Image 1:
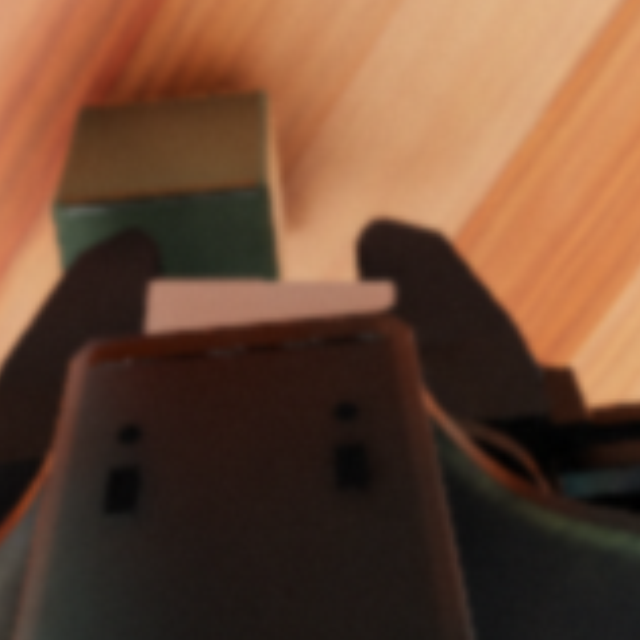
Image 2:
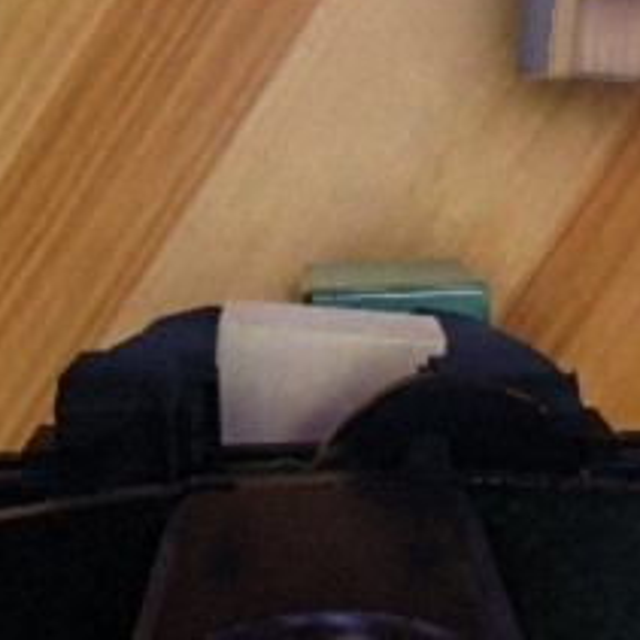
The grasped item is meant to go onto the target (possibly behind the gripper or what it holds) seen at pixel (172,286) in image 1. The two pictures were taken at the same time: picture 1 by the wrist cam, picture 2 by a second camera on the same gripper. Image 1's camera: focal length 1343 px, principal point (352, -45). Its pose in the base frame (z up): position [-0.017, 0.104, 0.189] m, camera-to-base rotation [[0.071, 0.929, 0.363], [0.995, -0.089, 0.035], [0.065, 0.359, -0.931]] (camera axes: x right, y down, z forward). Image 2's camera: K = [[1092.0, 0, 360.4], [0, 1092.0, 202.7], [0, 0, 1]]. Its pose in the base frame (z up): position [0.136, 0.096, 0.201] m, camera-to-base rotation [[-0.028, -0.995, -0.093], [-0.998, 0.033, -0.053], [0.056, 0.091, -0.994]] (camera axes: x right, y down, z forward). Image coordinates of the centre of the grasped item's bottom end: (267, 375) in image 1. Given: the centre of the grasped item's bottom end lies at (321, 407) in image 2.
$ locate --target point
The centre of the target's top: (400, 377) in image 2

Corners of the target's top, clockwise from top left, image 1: (47, 205), (270, 183), (289, 362), (78, 384)
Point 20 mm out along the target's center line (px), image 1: (162, 380)
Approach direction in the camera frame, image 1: [-0.06, -0.36, 0.93]
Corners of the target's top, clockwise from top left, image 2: (303, 290), (491, 283), (494, 461), (309, 470)
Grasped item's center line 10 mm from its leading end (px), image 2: (321, 427)
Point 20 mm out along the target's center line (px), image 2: (412, 412)
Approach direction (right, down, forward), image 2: [-0.06, -0.09, 0.99]
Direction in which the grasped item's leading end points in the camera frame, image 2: [-0.05, -0.08, 1.00]
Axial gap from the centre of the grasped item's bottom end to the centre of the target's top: 19.6 mm
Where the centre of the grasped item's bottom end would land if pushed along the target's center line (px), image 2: (318, 373)
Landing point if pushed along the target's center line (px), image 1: (266, 284)

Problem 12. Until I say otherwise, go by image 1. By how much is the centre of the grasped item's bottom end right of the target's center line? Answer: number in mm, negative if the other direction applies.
+13.1

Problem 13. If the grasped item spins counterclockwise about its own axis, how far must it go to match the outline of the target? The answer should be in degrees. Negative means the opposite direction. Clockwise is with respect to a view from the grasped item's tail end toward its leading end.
+8

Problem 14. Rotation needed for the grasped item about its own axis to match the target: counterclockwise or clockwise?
Counterclockwise

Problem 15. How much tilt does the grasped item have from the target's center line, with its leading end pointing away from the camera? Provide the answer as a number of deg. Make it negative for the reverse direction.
0
